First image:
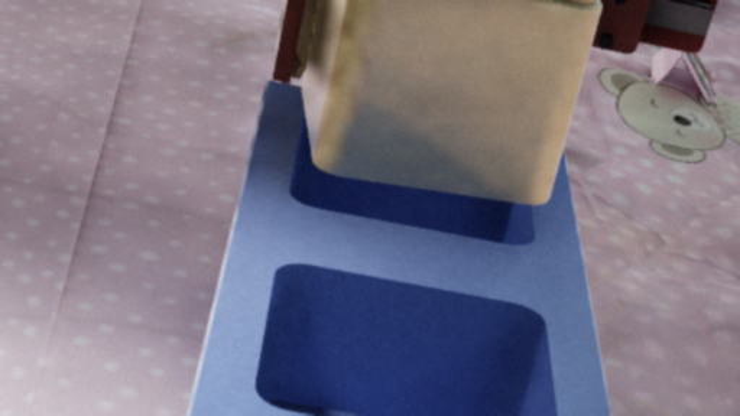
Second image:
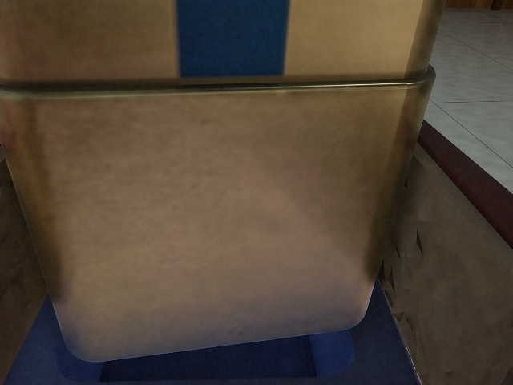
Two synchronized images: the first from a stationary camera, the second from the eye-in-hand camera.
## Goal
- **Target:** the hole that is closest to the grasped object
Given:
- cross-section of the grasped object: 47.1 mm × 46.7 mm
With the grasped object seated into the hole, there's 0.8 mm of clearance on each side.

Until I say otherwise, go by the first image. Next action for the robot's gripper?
Turn the grasped object 7° clockwise, as seen from its tail end. Then slide it straight in.
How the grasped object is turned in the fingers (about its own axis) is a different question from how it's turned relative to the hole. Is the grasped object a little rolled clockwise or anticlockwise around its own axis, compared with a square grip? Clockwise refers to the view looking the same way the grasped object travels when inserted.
Anticlockwise
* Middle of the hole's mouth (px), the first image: (413, 174)
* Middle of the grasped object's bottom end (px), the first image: (420, 142)
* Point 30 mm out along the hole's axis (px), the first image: (444, 37)
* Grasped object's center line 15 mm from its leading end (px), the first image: (436, 74)
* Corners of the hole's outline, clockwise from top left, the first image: (304, 106), (524, 149), (536, 249), (287, 202)
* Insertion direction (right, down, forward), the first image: [-0.19, 0.88, 0.43]
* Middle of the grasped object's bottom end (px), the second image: (211, 241)
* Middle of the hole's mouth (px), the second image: (210, 268)
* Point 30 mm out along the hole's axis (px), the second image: (211, 132)
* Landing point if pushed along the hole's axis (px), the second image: (211, 268)
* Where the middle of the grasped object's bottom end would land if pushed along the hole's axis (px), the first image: (413, 174)
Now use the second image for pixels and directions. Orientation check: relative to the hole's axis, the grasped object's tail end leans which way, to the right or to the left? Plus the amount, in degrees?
1° left
